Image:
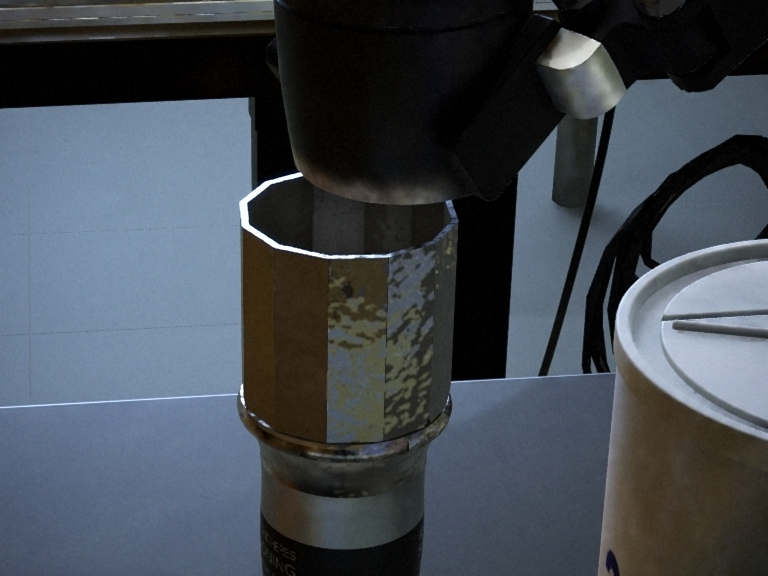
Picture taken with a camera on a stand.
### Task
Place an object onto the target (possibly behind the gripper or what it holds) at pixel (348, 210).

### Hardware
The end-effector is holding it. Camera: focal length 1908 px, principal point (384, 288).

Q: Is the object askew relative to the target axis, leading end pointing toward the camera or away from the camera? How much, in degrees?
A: away, 2.4°
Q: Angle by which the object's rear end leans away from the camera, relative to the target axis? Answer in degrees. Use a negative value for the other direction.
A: -2.4
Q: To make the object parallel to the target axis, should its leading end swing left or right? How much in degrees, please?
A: left, 2.3°
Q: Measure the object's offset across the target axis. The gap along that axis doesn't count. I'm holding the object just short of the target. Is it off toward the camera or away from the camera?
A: It's off away from the camera.
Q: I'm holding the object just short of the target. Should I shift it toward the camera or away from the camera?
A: I should shift it toward the camera.
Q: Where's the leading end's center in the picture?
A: (403, 158)
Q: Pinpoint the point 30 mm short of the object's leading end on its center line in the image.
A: (403, 37)
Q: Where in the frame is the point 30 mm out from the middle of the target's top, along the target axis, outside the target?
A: (352, 87)
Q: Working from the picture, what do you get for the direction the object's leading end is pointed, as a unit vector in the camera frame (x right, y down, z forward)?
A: [0.01, 0.87, 0.49]
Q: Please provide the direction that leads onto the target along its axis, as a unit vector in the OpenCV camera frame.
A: [-0.03, 0.89, 0.45]
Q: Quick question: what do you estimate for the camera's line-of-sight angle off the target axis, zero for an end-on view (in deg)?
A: 65.4°
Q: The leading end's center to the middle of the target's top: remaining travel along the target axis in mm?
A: 7.6 mm
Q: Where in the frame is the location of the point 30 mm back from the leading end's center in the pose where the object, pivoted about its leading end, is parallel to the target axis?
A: (408, 36)
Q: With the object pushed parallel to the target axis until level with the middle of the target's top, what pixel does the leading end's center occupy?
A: (402, 188)
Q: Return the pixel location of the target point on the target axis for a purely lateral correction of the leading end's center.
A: (349, 180)
